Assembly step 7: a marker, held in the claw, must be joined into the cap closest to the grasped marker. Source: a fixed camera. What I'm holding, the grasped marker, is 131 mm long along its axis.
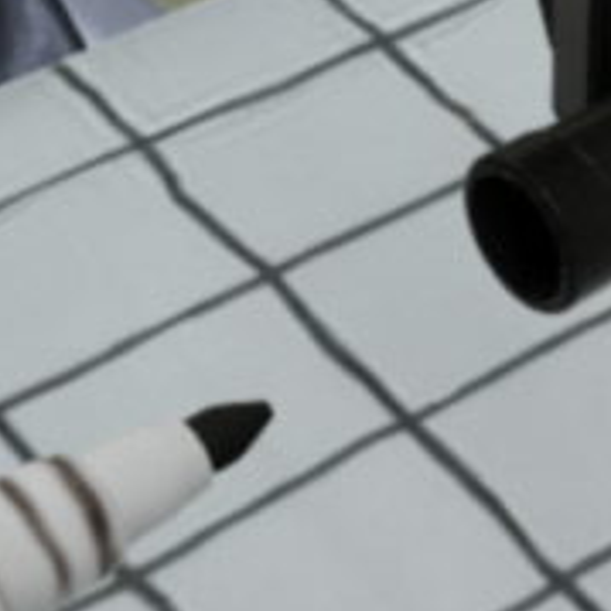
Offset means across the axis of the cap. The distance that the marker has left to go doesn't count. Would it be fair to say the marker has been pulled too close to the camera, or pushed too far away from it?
pushed
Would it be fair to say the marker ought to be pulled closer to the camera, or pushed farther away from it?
pulled
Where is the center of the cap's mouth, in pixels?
(515, 238)
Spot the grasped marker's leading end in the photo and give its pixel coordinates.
(269, 407)
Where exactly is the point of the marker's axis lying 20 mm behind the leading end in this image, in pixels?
(65, 522)
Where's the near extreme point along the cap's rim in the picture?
(546, 221)
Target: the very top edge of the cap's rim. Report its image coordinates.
(481, 175)
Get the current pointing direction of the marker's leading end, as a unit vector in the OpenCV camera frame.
[0.70, -0.42, 0.58]
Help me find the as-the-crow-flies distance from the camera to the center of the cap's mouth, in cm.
22.2 cm
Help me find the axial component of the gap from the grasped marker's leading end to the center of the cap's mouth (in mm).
26 mm
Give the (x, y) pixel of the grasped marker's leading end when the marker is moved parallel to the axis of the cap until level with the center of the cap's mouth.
(499, 280)
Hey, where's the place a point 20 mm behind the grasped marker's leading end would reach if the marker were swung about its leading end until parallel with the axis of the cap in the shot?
(65, 521)
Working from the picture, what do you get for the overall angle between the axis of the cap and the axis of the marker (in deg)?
0°
